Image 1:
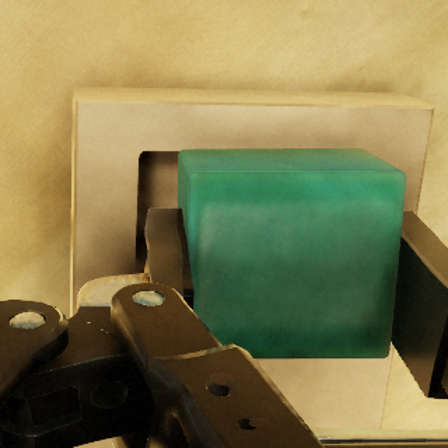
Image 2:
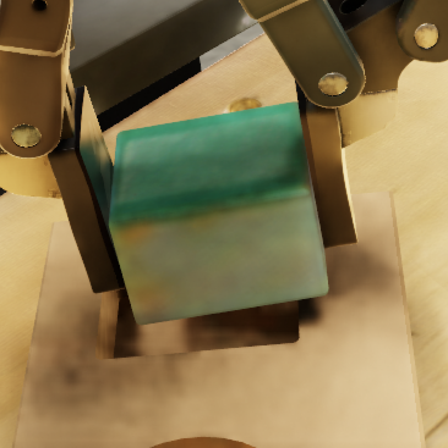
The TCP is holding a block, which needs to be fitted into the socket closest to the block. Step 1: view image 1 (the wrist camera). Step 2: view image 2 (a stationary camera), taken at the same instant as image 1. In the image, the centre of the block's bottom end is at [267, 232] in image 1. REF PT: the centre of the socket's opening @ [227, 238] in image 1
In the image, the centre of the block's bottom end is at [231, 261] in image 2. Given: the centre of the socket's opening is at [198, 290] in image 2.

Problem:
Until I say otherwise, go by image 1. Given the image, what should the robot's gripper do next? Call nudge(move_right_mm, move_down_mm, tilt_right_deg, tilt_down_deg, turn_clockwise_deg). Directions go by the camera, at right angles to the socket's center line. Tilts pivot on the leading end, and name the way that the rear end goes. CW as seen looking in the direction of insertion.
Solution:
nudge(-7.5, 2.7, 4, 3, 2)
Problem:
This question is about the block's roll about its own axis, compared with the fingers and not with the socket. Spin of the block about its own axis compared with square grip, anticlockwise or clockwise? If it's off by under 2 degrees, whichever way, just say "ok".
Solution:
ok
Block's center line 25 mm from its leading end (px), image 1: [292, 266]
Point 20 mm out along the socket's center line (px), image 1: [248, 270]
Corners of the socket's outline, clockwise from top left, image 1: [139, 150], [329, 153], [309, 317], [132, 318]
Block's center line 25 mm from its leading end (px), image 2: [208, 161]
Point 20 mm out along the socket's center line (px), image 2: [185, 214]
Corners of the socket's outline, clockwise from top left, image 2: [108, 243], [295, 225], [299, 342], [93, 360]
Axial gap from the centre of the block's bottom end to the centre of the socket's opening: 5 mm
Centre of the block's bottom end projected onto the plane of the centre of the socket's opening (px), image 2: [234, 278]
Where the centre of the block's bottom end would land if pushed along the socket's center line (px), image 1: [261, 225]
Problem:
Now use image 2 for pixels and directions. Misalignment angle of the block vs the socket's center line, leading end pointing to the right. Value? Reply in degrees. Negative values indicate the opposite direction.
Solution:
3
